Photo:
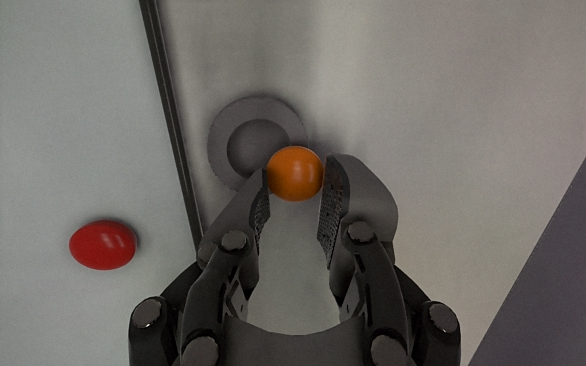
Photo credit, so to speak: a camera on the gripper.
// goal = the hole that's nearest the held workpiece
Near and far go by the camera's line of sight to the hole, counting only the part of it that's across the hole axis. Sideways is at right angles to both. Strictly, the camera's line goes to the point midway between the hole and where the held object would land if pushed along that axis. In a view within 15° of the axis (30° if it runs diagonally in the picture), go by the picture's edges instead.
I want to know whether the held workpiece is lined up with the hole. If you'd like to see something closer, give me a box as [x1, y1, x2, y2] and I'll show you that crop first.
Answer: [170, 40, 390, 260]
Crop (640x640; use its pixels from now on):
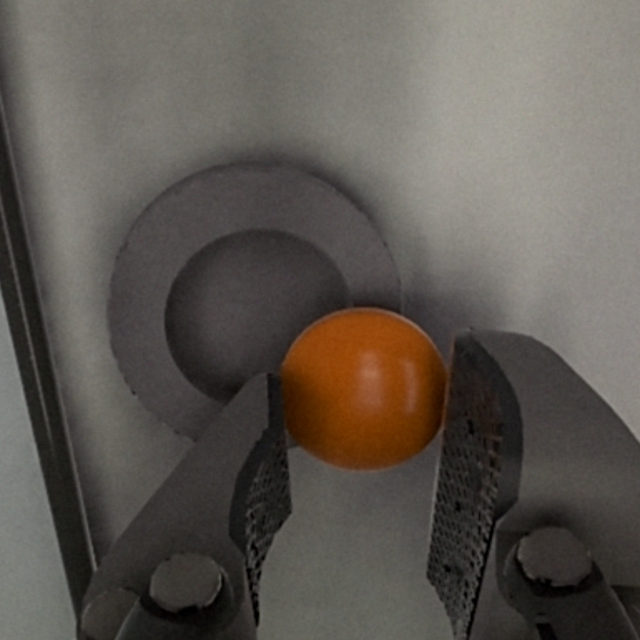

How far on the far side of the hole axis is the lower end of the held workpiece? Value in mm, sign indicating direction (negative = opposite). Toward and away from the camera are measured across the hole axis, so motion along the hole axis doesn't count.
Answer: 16

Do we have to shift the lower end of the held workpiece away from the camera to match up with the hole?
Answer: no

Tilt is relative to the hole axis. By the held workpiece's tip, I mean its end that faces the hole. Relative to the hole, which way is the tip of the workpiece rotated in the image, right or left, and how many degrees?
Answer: Right, 11 degrees

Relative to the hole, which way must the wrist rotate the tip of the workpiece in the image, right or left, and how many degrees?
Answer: Left, 11 degrees

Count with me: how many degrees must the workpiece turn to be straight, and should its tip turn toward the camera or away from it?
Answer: 6 degrees, toward the camera.

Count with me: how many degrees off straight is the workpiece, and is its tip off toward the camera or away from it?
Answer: 6 degrees, away from the camera.
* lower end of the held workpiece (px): (363, 382)
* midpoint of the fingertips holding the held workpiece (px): (363, 386)
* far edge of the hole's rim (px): (300, 400)
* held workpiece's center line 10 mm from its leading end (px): (363, 404)
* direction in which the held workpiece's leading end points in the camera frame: [0.00, -0.41, 0.91]
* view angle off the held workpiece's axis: 22°
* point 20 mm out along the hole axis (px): (275, 364)
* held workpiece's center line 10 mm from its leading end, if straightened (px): (376, 405)
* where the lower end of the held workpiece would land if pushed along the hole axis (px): (355, 370)
